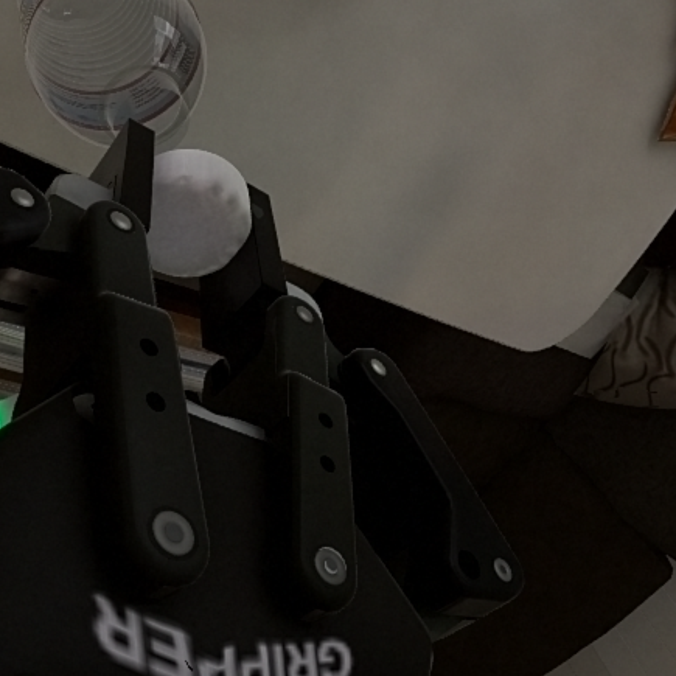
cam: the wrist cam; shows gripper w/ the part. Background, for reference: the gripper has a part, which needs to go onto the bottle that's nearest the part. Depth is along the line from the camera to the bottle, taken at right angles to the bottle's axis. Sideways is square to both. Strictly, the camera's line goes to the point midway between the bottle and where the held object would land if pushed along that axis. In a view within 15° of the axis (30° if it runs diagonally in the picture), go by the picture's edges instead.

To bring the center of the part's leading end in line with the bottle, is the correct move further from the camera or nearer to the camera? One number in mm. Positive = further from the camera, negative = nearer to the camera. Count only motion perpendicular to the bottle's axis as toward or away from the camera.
+4.4

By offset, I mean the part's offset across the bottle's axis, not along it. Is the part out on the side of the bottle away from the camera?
No

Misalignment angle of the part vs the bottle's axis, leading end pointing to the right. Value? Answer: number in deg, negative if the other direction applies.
+13.5
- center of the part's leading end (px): (186, 201)
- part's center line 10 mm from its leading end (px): (187, 227)
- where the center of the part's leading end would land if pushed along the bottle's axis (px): (142, 113)
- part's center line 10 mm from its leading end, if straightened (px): (198, 226)
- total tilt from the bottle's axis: 14.6°
